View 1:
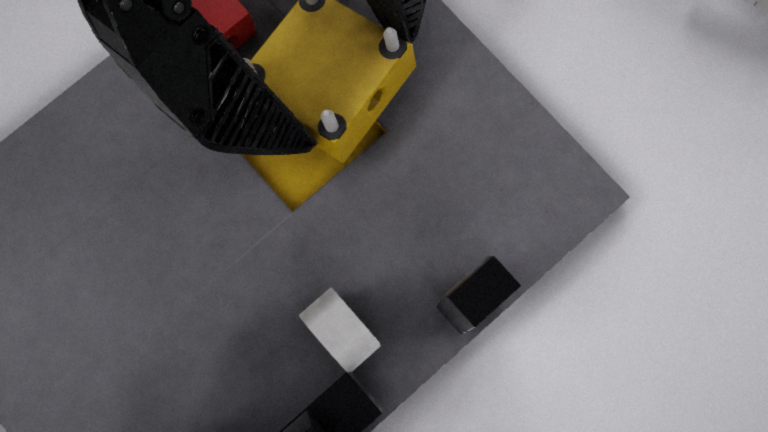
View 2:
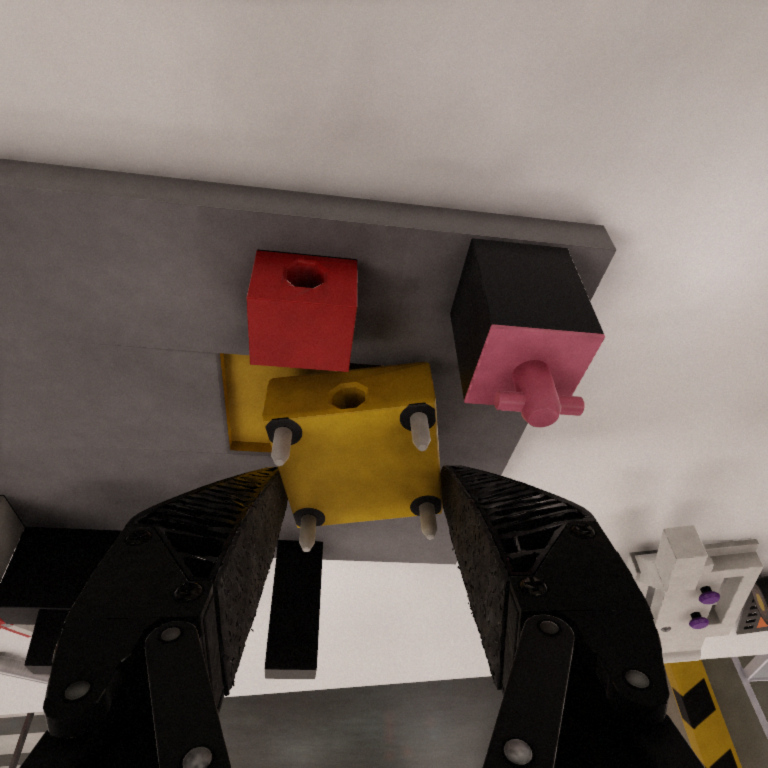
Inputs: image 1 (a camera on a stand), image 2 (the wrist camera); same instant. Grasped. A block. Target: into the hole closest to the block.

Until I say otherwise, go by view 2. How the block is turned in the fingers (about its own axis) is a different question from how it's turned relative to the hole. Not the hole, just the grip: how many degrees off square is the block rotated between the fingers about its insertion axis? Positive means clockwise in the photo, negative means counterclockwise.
-7°
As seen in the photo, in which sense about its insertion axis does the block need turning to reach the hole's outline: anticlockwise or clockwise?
clockwise
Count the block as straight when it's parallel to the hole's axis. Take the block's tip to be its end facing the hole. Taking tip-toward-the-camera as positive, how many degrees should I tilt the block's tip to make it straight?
9 degrees
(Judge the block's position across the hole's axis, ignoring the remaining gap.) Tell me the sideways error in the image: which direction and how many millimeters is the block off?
Right, 18.4 mm
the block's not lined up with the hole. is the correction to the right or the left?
to the left
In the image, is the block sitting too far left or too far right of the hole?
Right
